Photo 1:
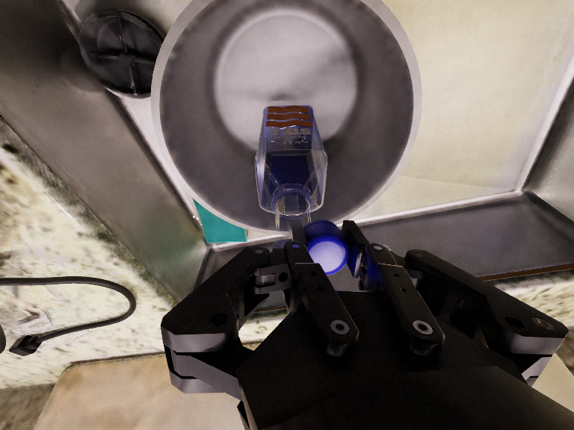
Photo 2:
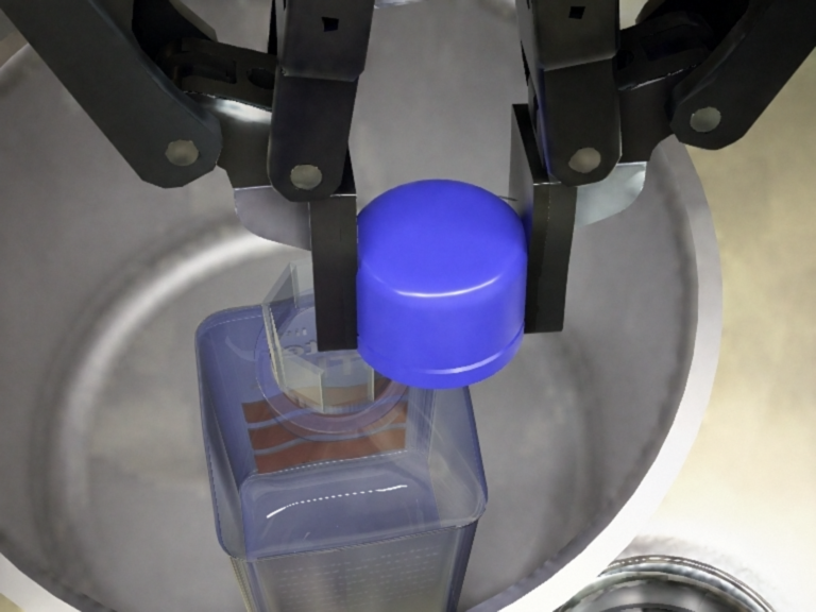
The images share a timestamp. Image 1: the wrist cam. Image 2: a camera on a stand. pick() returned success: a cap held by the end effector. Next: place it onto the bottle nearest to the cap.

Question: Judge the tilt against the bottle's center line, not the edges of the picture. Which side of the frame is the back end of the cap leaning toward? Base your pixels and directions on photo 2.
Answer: Left

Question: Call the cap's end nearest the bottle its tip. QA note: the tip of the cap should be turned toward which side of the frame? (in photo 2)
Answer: Left

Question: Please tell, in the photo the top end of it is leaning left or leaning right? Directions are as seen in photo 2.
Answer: left

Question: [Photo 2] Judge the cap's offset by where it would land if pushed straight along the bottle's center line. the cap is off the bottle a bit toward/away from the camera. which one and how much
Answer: toward, 5.4 mm

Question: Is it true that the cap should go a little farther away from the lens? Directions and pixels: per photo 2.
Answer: Yes

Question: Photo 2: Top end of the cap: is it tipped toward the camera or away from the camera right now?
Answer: away

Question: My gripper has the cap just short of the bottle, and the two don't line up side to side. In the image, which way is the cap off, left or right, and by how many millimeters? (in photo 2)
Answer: Right, 19.5 mm

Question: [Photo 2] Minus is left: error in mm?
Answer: 19.5 mm
